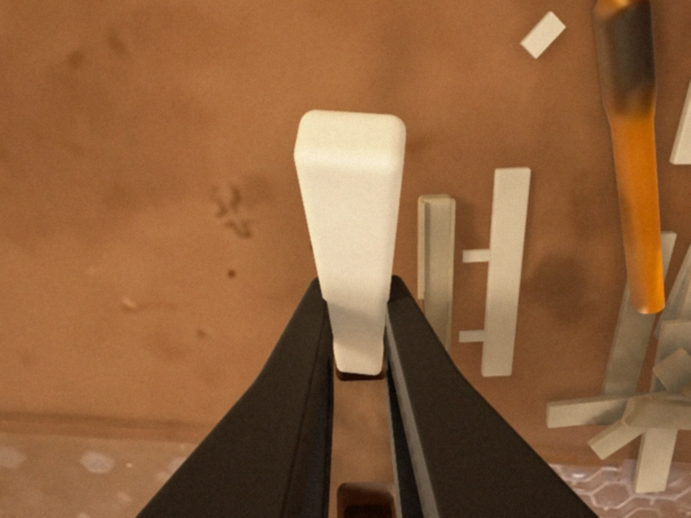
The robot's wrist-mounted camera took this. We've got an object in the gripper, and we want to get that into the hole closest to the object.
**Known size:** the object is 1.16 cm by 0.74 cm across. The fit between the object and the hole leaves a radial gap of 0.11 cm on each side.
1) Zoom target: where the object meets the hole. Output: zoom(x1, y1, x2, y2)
zoom(270, 250, 450, 430)
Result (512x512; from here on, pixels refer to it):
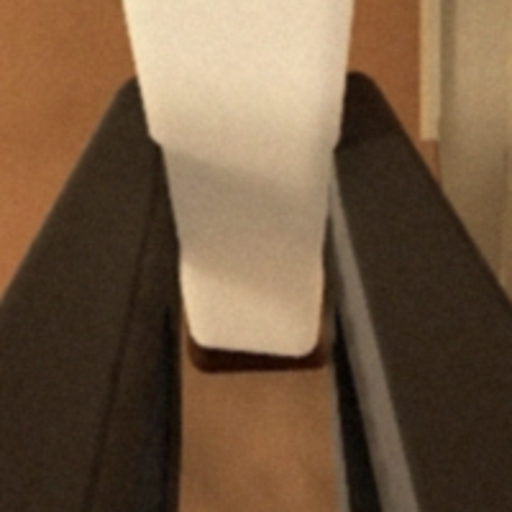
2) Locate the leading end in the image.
(255, 316)
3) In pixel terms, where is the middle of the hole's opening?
(260, 322)
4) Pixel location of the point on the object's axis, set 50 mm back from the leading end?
(246, 107)
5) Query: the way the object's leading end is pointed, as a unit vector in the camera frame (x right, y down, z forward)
[0.04, 0.43, 0.90]
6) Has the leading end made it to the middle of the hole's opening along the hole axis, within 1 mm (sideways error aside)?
yes
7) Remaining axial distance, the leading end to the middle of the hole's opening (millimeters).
1 mm
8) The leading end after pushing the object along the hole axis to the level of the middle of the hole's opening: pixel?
(256, 319)
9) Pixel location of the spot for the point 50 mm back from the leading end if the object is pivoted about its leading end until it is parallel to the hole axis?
(238, 15)
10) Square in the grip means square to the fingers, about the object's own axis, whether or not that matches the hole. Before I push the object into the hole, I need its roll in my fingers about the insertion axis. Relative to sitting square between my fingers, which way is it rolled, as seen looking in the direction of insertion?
Clockwise
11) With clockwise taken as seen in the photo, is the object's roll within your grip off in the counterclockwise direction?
No
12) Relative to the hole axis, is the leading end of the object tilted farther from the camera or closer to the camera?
farther
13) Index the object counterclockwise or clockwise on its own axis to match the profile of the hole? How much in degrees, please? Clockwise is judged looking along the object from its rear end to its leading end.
counterclockwise, 8°
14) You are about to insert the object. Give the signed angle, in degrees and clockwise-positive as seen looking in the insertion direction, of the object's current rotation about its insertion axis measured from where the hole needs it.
+8°
